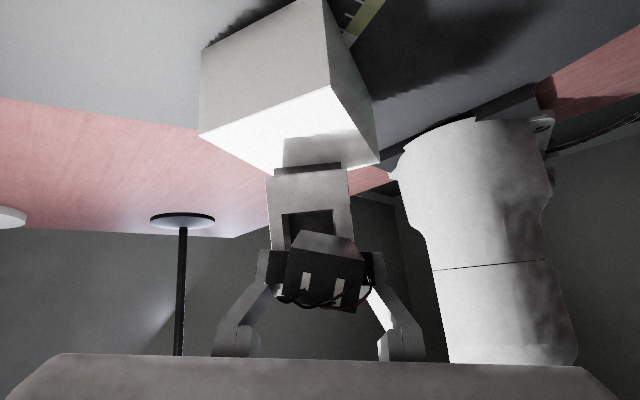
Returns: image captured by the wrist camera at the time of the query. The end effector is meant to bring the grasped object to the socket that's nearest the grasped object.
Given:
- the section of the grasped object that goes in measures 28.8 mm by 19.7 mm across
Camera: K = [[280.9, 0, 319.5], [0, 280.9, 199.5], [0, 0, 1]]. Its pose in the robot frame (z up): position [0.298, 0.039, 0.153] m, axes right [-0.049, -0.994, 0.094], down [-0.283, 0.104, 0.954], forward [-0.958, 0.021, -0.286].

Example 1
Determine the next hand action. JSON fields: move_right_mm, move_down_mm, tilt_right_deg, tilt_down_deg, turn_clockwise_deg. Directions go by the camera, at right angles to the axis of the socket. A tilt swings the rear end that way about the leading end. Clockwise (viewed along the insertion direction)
{"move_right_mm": -8.2, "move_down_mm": -9.3, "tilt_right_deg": 0, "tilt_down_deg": -1, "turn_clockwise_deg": -16}
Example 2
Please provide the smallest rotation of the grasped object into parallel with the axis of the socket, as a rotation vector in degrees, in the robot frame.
[0, 1, 0]
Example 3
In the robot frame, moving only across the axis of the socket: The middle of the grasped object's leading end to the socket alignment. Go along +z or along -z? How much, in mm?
-z, 9.7 mm
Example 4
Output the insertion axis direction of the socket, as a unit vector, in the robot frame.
[-0.96, 0.01, -0.28]
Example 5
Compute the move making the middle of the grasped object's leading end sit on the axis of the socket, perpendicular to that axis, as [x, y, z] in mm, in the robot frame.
[3.0, 7.2, -9.7]
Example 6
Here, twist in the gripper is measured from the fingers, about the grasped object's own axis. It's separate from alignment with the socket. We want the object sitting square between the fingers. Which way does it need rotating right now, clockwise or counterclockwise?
It needs rotating counterclockwise, by 9°.
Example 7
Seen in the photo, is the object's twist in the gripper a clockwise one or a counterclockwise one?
It's a clockwise twist.
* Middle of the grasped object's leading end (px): [322, 250]
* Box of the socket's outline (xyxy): [281, 208, 337, 252]
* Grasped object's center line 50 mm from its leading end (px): [323, 275]
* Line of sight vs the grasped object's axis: 11°
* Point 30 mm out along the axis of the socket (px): [306, 236]
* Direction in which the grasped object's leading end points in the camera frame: [0.01, -0.02, 1.00]
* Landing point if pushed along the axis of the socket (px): [322, 245]
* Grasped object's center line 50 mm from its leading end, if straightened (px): [322, 272]
